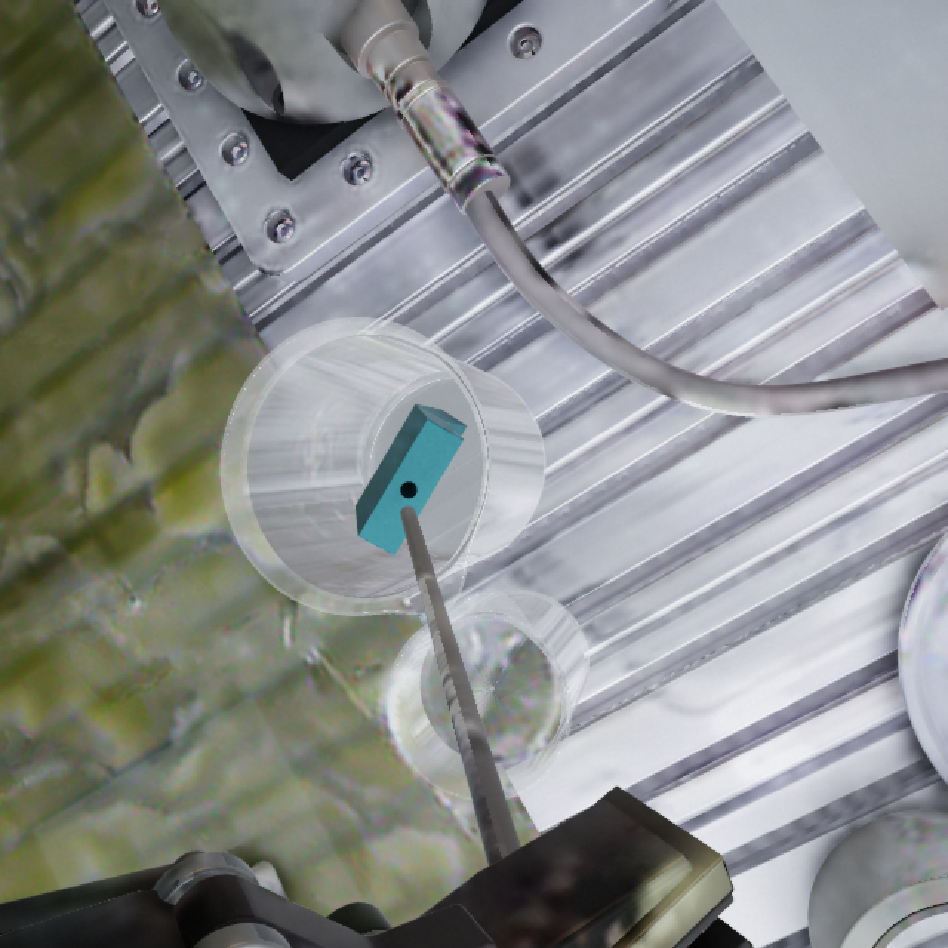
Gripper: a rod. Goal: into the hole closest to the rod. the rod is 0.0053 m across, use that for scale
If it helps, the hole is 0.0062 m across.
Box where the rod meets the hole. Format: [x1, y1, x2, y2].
[330, 410, 480, 560]
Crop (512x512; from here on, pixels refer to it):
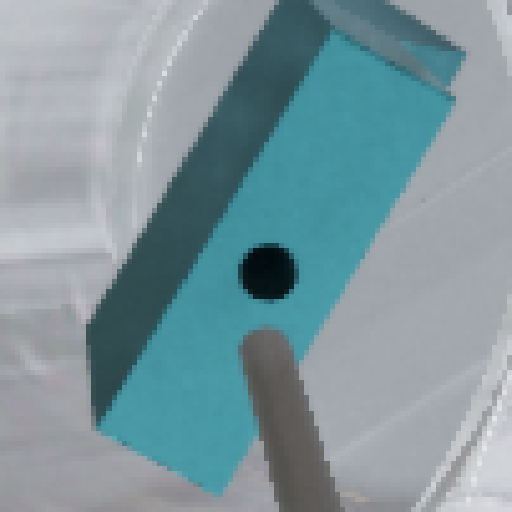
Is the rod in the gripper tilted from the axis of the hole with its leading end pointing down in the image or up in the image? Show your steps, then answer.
Leading end at (263, 345)
30 mm back along its center line: (290, 439)
If it were straight, that would be at (290, 421)
The difference has a component of 18.3 px down in the image
At about 10.52 px/mm, that's 18.3 / 10.52 = 1.7 mm
Its rear end leans asin(1.7 / 30) = 3° that way, so its leading end points up in the image
Answer: Up
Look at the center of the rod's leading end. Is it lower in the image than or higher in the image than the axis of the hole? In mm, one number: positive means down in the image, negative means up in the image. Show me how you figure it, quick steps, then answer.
Leading end at (263, 345), hole at (268, 273)
Gap along the axis ≈ 12.2 mm
Pushed straight in, it lands at (254, 318)
Its miss has a component of 45.4 px down in the image
Scale that way ≈ 9.2 px/mm
Offset = 45.4 / 9.2 = 4.9 mm
Answer: 4.9
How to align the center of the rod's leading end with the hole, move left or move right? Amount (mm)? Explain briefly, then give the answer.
Leading end at (263, 345), hole at (268, 273)
Gap along the axis ≈ 12.2 mm
Pushed straight in, it lands at (254, 318)
Its miss has a component of 14.9 px left
Scale that way ≈ 9.42 px/mm
Offset = 14.9 / 9.42 = 1.6 mm
Answer: Right, 1.6 mm
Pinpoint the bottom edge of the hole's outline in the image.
(269, 302)
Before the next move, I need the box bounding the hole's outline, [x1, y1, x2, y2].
[239, 244, 297, 301]
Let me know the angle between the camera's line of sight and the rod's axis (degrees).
17 degrees
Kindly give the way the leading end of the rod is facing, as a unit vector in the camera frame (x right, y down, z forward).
[-0.16, -0.24, 0.96]
